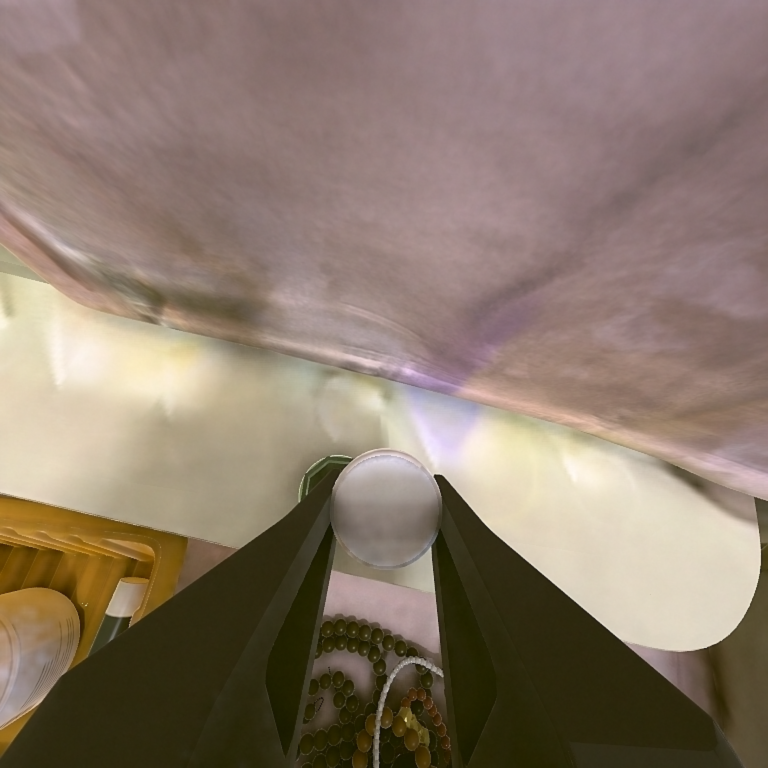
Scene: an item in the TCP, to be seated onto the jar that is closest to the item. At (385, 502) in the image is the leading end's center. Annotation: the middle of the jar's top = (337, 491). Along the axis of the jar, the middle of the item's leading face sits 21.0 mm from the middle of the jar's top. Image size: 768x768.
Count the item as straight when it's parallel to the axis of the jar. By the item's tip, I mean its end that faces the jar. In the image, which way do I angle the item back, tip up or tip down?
Tip down
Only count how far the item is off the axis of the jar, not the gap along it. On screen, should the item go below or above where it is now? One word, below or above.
above
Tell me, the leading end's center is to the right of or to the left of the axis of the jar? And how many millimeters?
right, 15 mm
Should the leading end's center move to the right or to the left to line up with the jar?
left
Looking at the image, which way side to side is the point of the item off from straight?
Right
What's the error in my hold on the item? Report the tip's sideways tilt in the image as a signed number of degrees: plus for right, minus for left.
7°
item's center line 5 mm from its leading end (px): (385, 505)
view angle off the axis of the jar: 4°
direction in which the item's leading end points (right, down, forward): [0.00, 0.18, 0.98]
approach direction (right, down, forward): [-0.12, 0.38, 0.92]
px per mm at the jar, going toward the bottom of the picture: 2.9
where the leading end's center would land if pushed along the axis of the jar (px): (378, 504)
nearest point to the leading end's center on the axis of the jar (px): (336, 486)
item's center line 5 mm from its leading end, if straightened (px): (388, 501)
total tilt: 14°
